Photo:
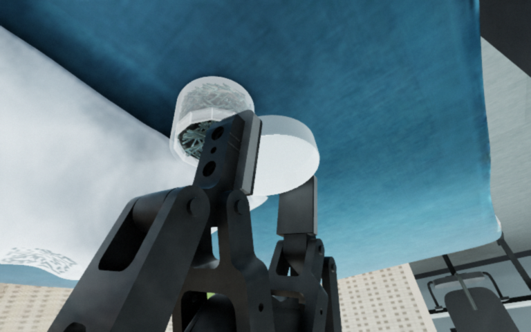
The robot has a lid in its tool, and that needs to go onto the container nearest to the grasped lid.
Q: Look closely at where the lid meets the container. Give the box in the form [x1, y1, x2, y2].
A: [60, 20, 370, 330]
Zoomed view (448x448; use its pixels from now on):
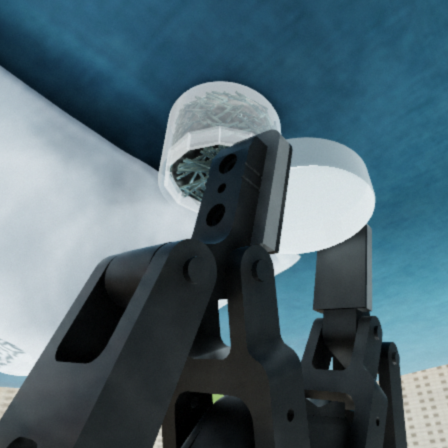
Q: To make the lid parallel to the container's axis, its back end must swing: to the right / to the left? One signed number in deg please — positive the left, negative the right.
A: 1
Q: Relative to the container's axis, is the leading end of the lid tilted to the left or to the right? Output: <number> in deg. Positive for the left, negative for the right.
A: 1
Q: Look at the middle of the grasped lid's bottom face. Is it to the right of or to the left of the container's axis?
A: right
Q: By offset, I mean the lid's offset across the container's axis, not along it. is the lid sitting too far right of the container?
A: yes
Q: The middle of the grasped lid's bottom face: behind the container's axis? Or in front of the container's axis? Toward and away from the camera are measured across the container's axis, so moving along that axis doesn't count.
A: in front
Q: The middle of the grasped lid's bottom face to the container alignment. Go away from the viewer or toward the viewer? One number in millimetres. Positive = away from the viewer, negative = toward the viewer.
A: 9.8
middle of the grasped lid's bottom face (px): [297, 191]
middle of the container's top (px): [224, 184]
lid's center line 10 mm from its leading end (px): [300, 212]
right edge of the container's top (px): [281, 183]
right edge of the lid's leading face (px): [366, 187]
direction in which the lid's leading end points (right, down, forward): [-0.12, -0.80, 0.59]
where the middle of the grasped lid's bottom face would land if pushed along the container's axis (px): [294, 166]
